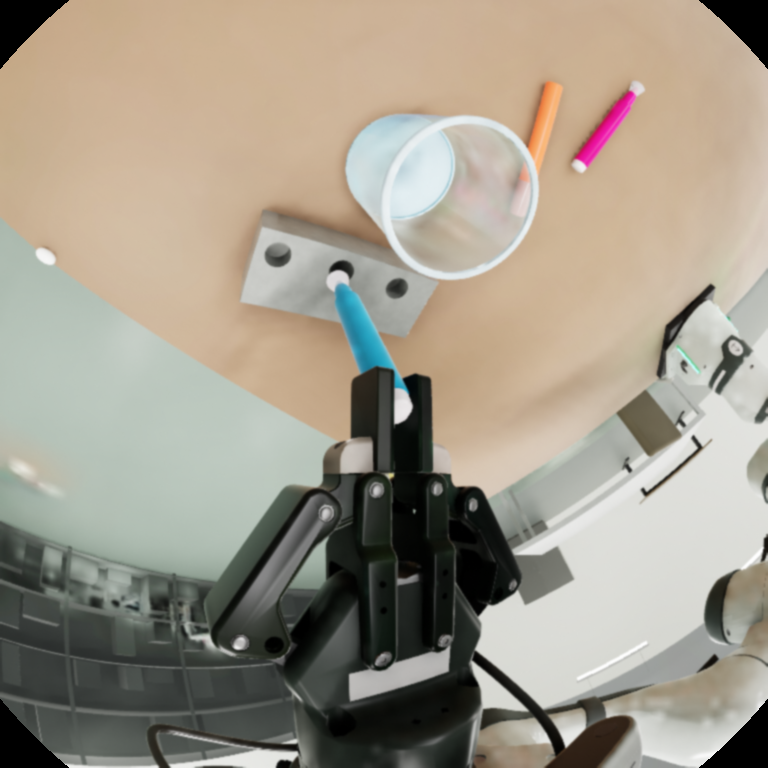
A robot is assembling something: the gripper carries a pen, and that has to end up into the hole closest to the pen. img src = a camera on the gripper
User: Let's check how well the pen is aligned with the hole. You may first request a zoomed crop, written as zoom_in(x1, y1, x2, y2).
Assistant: zoom_in(270, 240, 370, 340)
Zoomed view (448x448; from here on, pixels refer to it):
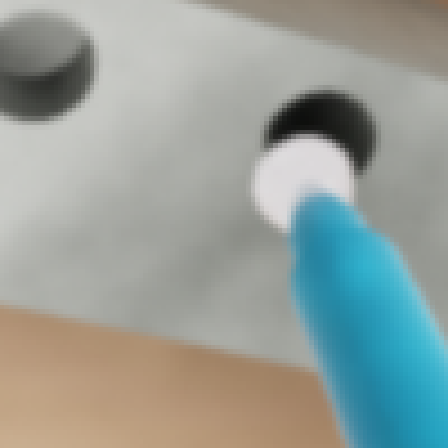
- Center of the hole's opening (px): (320, 142)
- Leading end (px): (301, 178)
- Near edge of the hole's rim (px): (300, 96)
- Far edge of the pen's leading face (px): (318, 216)
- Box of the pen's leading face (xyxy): [254, 134, 347, 220]
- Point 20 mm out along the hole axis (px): (348, 205)
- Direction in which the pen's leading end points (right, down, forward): [-0.28, -0.63, 0.72]
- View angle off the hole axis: 28.5°
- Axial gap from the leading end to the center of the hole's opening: 2.9 mm
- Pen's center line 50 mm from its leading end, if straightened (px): (377, 364)
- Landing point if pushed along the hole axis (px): (297, 169)
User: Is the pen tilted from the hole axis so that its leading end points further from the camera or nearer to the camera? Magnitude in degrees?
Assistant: Further, 4.9°
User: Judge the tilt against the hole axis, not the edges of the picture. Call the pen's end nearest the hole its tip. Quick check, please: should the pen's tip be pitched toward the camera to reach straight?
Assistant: Yes
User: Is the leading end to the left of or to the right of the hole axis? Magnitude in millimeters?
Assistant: Left, 4.6 mm
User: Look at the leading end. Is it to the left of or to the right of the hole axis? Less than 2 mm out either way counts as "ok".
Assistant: Left
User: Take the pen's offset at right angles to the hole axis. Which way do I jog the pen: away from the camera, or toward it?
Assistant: toward
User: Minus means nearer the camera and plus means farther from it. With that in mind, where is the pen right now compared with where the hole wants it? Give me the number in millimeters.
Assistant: +2.7 mm
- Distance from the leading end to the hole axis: 5.4 mm
